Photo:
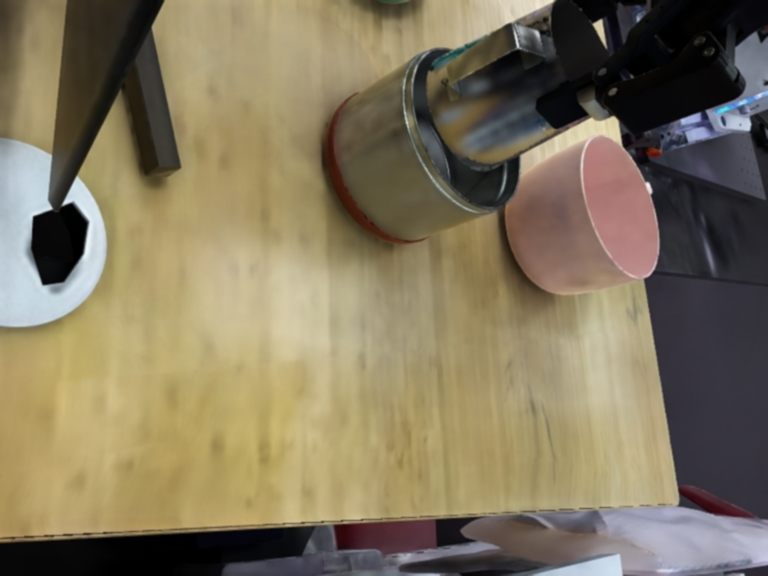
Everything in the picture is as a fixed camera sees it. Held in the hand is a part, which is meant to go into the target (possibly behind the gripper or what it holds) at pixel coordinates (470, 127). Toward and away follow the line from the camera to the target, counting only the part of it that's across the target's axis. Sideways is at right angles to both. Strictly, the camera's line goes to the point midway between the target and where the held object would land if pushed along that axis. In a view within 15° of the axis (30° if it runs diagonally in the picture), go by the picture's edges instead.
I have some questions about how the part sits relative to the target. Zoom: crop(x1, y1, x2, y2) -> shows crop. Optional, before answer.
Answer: crop(340, 0, 680, 340)
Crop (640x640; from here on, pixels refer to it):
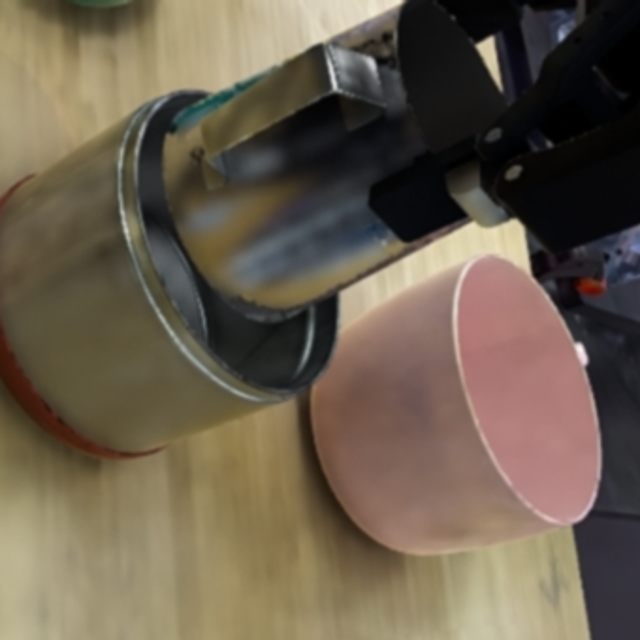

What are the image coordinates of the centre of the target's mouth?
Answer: (245, 240)

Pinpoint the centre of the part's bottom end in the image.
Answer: (238, 214)

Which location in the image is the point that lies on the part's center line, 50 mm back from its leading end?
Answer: (360, 152)

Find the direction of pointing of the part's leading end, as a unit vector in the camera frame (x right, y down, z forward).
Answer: [-0.71, 0.24, 0.66]

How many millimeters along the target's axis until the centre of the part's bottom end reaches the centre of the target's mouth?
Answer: 5.7 mm

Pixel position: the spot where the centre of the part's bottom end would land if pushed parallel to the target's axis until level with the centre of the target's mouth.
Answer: (225, 220)

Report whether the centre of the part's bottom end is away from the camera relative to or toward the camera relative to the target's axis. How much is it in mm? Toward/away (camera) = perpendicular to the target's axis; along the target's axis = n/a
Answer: Toward, 6.0 mm
